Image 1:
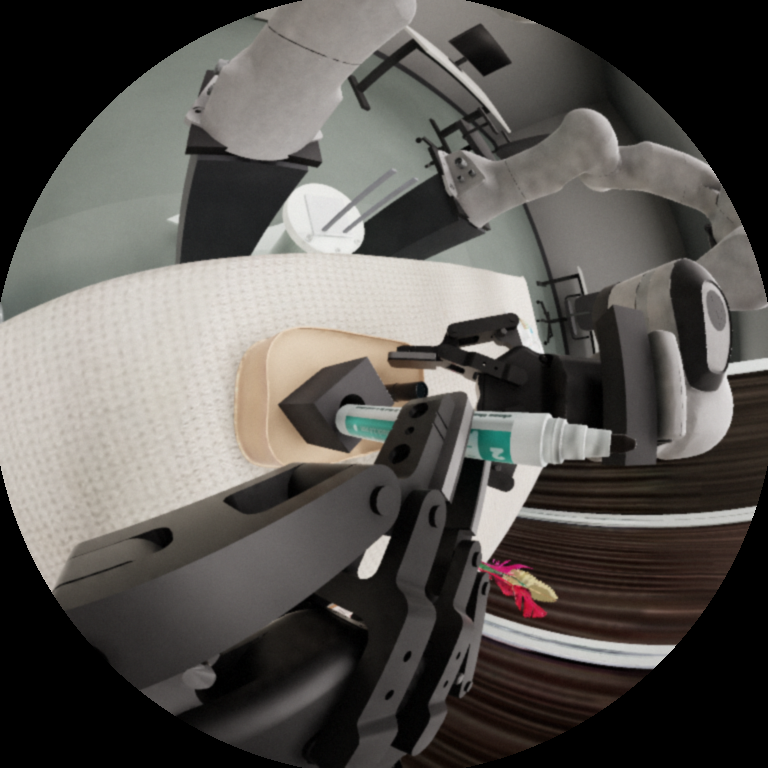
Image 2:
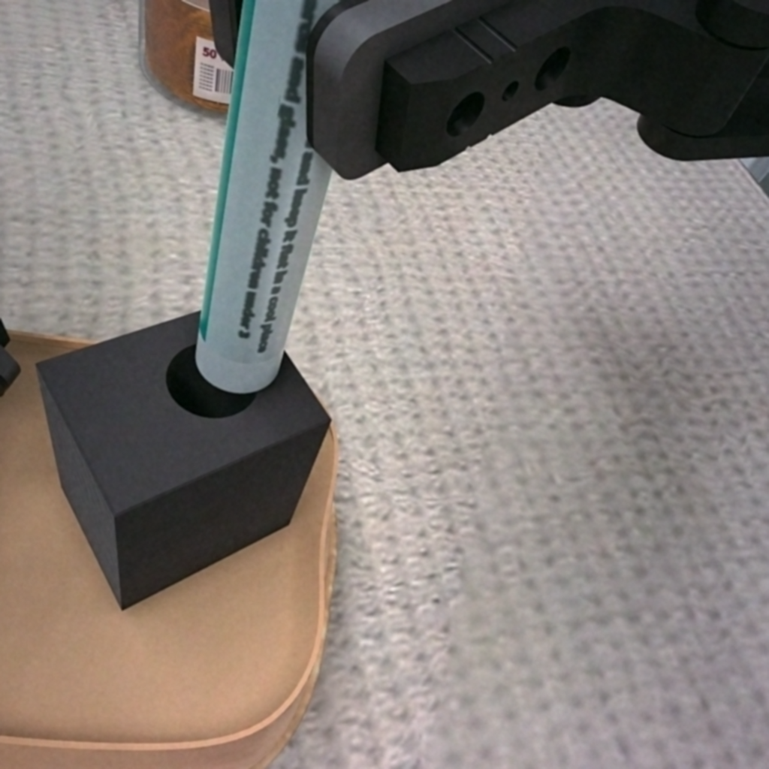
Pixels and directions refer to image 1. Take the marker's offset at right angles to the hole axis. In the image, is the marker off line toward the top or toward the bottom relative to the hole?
Toward the bottom
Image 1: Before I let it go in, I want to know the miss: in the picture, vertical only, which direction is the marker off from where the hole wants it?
Down
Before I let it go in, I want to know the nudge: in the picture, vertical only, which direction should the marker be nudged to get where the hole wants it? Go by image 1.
Up
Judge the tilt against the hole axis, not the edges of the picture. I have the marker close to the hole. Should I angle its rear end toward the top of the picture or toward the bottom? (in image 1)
Top
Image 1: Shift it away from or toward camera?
Away
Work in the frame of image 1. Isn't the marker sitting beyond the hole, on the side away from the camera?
No
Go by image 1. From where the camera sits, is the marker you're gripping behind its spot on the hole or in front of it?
In front
